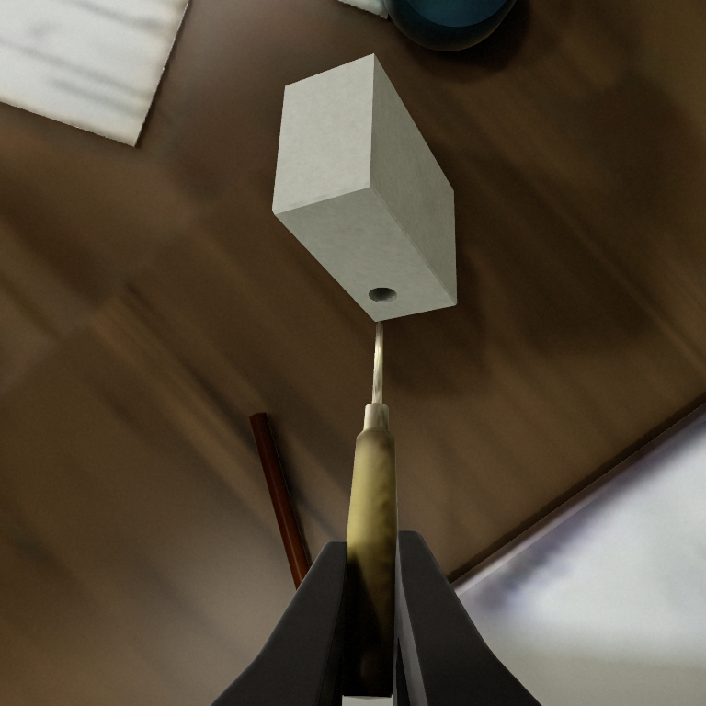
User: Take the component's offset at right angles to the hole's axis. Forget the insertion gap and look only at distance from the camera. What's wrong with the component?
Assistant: Too close to the camera.
